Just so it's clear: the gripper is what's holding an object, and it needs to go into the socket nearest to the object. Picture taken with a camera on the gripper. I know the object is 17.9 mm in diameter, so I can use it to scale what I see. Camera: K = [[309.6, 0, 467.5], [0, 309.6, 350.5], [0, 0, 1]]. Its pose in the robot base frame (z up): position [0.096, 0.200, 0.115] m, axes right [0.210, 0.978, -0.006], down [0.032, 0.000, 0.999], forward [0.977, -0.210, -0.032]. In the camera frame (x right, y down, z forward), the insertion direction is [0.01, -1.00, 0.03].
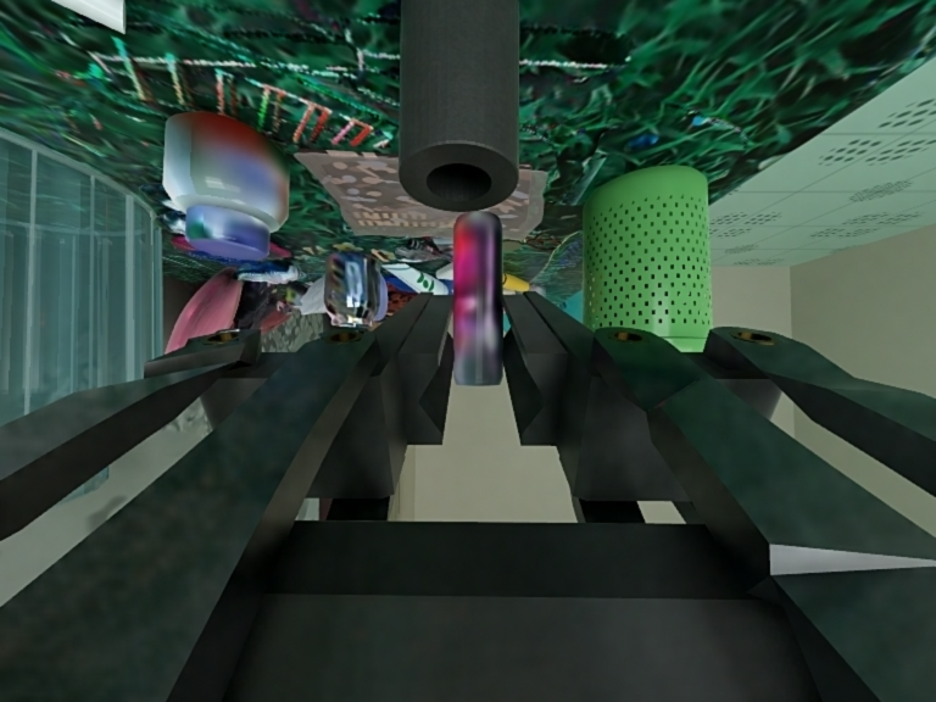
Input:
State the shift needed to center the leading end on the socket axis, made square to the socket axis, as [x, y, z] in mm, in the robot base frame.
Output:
[-10.6, -4.5, 0.0]

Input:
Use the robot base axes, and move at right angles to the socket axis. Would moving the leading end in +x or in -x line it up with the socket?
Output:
-x

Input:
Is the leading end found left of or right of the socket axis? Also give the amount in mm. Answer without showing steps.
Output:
right, 6.6 mm

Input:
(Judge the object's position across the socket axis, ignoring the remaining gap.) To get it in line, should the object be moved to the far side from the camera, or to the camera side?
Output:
To the camera side, 9.4 mm.

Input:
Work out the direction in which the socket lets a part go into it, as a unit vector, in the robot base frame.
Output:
[0.00, 0.00, -1.00]

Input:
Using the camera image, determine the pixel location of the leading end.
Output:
(477, 221)

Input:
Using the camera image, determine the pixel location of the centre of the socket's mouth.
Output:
(459, 184)

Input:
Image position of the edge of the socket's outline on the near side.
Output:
(458, 163)

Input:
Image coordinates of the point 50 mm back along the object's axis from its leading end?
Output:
(478, 358)

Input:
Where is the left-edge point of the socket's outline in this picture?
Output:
(426, 183)

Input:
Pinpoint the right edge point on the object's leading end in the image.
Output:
(501, 221)

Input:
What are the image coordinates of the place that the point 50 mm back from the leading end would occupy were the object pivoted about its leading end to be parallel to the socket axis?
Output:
(477, 358)

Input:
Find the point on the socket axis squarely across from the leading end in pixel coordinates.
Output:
(458, 208)

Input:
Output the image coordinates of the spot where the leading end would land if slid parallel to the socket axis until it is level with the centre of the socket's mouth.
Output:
(478, 198)
